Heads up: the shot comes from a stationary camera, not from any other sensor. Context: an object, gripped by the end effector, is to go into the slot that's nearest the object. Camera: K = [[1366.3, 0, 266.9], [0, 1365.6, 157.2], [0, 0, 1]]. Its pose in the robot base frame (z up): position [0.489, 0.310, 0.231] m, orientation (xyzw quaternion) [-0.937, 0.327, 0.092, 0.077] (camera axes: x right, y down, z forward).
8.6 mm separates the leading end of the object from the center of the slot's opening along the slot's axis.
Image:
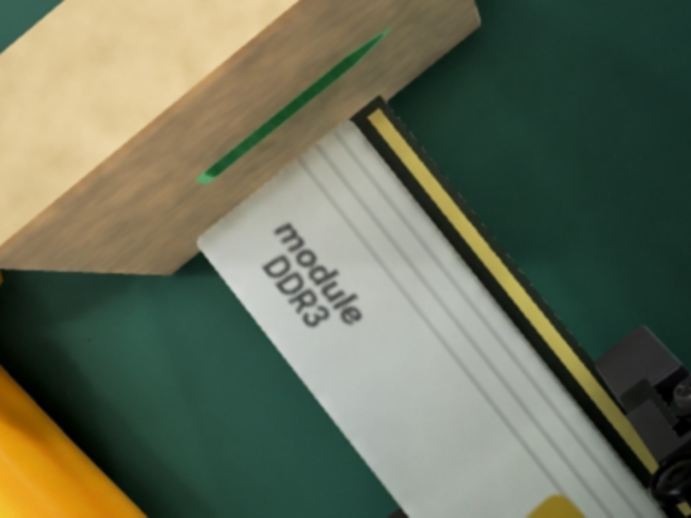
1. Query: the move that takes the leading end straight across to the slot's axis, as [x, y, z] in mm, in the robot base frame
[4.8, 0.0, -12.5]

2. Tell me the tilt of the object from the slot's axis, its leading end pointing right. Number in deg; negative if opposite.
0

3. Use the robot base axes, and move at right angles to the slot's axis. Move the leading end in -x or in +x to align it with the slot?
+x

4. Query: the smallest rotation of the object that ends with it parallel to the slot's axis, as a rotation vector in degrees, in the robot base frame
[-7, 0, 0]

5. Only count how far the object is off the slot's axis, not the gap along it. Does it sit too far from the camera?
No.

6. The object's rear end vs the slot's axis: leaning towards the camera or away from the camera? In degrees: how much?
Away, 7°

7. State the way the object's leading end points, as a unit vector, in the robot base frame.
[0.01, 0.99, 0.12]

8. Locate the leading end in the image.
[287, 167]

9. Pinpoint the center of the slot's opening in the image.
[295, 105]

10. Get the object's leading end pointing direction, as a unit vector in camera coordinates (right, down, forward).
[-0.62, -0.78, 0.08]

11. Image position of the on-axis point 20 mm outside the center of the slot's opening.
[382, 216]

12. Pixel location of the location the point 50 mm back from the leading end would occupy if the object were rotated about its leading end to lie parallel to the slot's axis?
[530, 481]

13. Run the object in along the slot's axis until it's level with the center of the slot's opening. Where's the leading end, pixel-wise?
[248, 117]

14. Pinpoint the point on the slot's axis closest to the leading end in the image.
[332, 153]
